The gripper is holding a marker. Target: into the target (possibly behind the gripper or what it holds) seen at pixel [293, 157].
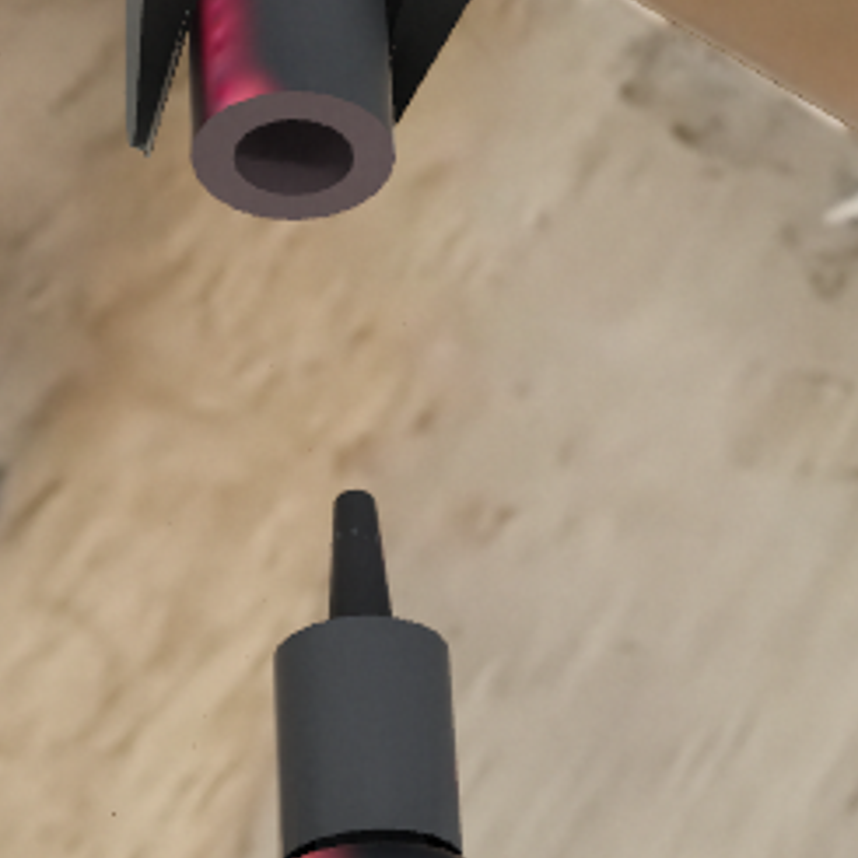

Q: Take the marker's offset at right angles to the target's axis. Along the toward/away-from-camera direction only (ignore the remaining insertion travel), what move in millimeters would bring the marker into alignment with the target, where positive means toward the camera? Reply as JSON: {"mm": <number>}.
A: {"mm": -3.4}
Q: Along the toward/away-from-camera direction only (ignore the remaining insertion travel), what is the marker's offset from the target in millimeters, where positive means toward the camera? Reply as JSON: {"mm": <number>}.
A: {"mm": 3.4}
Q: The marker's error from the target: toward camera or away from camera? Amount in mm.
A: Toward camera, 3.4 mm.
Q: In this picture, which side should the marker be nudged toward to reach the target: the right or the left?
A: It should be nudged toward the left.
